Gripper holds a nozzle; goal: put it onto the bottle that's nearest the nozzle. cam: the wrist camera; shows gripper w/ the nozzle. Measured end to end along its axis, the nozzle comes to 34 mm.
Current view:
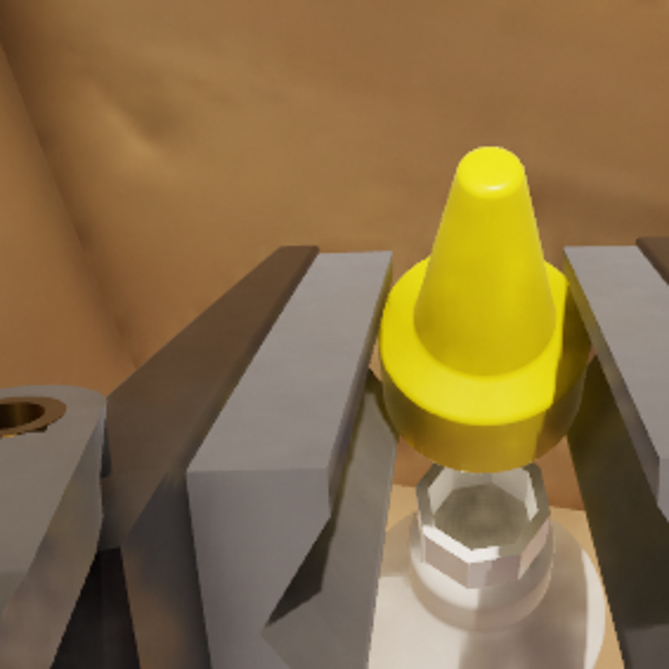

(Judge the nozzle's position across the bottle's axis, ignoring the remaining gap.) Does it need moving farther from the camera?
No.
